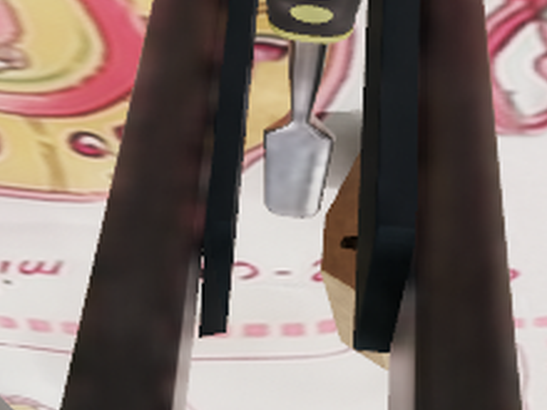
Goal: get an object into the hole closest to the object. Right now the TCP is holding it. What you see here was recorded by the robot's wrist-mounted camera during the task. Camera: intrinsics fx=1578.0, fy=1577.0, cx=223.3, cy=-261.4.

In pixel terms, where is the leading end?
[291, 216]
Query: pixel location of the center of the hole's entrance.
[371, 243]
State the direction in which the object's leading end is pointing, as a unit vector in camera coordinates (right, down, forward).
[-0.02, 0.68, 0.73]
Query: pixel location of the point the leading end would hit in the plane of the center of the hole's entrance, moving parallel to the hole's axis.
[303, 257]
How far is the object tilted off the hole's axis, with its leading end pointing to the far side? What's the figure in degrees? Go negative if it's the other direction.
3
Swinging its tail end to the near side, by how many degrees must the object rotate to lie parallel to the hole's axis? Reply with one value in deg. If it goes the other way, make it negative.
-3
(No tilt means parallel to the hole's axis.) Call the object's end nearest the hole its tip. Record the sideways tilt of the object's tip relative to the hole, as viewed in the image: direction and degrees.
Left, 10°
